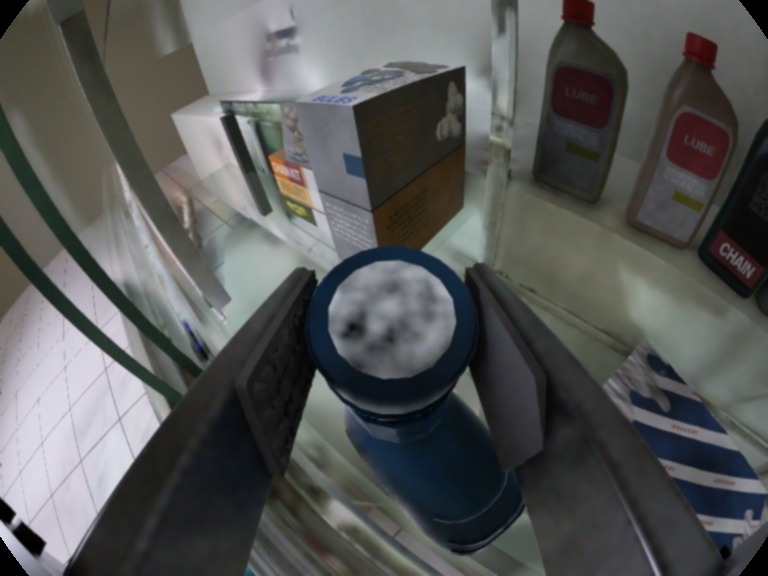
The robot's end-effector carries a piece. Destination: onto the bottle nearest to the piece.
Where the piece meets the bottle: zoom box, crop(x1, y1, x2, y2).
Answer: crop(230, 250, 450, 470)
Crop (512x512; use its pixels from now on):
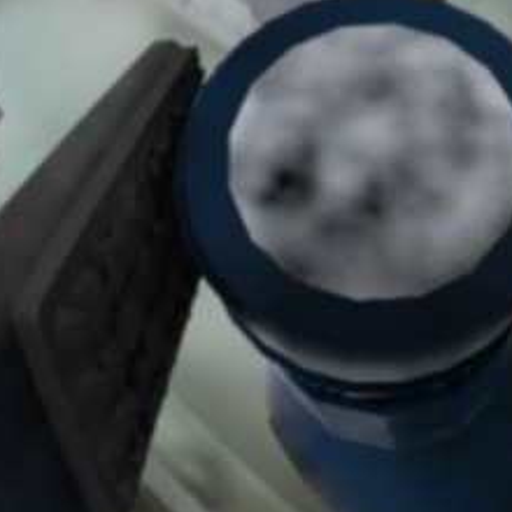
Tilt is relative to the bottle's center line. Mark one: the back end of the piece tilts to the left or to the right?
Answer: right
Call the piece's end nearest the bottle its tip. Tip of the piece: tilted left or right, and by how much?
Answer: Left by 3.1°
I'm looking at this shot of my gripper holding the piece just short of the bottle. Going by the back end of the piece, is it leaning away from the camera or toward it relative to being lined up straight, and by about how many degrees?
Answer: Toward the camera, 13.5°
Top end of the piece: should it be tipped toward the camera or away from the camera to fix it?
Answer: away
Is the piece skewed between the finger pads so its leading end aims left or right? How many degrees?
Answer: 0.6° left
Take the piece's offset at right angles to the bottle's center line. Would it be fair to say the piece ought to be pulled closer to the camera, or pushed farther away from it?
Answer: pulled
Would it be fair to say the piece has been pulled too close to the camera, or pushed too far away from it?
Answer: pushed
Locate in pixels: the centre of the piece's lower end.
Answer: (376, 228)
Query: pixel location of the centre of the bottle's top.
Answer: (383, 285)
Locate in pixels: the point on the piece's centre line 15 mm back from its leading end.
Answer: (376, 188)
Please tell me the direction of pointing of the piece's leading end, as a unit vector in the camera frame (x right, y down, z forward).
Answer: [0.02, 0.46, 0.89]
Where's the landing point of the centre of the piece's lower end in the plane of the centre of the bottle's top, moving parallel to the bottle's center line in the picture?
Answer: (384, 263)
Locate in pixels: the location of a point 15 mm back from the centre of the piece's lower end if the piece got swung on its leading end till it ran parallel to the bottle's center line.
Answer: (363, 160)
